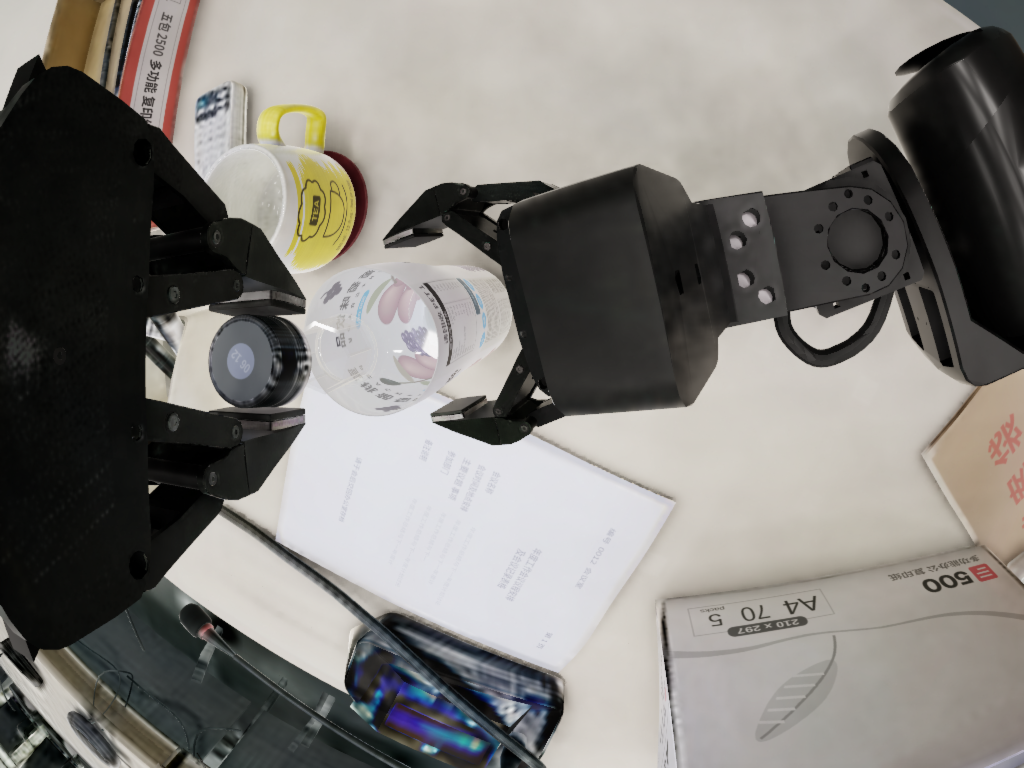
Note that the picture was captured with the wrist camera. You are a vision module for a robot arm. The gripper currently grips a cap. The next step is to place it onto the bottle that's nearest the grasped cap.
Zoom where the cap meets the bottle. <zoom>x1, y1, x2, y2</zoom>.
<zoom>190, 270, 360, 440</zoom>
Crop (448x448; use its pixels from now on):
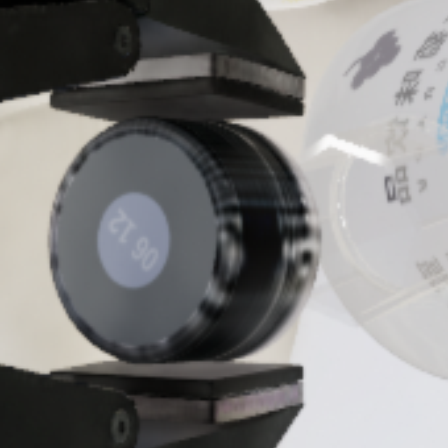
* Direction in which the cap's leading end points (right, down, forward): [0.11, -0.03, 0.99]
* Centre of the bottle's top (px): (341, 232)
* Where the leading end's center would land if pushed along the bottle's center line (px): (260, 229)
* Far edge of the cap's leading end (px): (133, 269)
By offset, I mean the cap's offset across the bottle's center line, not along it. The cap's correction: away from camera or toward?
Toward the camera.
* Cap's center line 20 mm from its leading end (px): (134, 239)
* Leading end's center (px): (222, 241)
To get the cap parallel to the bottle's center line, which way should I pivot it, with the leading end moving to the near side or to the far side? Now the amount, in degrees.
Near side, 8 degrees
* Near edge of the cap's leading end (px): (320, 211)
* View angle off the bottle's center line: 35 degrees
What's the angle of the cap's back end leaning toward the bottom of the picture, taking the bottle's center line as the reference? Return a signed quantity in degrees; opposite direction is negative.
-10
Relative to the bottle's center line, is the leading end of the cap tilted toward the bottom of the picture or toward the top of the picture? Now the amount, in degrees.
Down, 10 degrees
